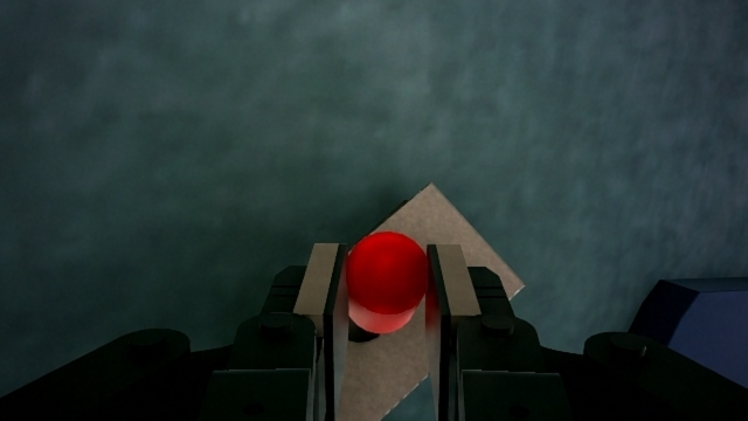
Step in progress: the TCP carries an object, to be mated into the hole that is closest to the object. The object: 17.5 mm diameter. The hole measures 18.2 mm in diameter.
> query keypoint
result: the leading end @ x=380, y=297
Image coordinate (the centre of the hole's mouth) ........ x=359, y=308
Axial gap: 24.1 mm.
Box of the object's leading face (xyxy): [343, 262, 416, 334]
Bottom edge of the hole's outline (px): x=359, y=342
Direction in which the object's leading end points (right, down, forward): [-0.05, 0.30, 0.95]
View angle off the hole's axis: 10 degrees
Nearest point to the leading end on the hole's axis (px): x=368, y=293
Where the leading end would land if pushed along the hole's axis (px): x=369, y=312
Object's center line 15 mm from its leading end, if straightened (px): x=388, y=286
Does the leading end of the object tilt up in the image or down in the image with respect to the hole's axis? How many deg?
2 degrees down
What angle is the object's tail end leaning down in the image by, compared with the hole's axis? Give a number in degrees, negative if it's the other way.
-2
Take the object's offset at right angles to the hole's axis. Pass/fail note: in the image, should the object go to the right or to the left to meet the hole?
To the left
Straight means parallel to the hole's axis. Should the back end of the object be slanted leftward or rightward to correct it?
It should be slanted rightward.
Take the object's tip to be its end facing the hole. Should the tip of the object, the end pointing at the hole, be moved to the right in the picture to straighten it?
No
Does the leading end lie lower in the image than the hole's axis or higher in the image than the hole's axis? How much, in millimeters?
1 mm lower
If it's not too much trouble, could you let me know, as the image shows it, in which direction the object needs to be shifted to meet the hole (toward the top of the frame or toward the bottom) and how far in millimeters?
Toward the top of the frame, 1 mm
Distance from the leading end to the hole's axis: 3 mm
